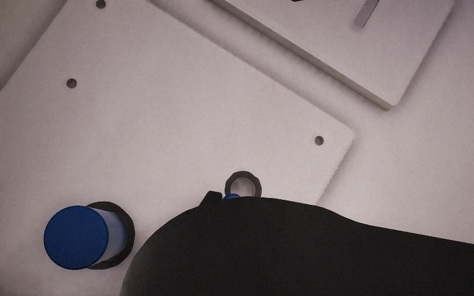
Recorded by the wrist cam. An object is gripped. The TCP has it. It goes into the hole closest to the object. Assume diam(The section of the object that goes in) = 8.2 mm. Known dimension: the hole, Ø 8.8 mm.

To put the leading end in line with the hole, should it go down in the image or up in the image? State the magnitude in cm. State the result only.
Up, 0.5 cm
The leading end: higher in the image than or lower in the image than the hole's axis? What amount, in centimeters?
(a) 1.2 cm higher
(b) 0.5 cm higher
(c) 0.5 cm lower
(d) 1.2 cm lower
c
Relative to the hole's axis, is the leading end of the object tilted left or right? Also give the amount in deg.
Hard to tell from this view: probably between 22° left and 49° right. I'd look again from closer, or from another side.
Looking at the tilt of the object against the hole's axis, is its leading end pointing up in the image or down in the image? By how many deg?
Can't tell exactly from this view: probably between 27° up and 44° down. I'd look again from closer, or from another side.
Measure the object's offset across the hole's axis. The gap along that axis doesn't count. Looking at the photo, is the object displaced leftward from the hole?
Yes
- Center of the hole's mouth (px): [243, 189]
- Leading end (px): [232, 205]
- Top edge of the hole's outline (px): [243, 176]
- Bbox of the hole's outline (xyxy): [230, 176, 256, 202]
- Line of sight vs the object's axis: 11°
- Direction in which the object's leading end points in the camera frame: [-0.07, -0.06, 1.00]
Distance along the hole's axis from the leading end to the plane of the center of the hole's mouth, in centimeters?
Can't tell exactly when looking along the axis: about 0 to 1.7 cm. A look from the side would help.
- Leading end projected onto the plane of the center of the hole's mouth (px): [231, 205]
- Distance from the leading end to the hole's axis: 0.7 cm
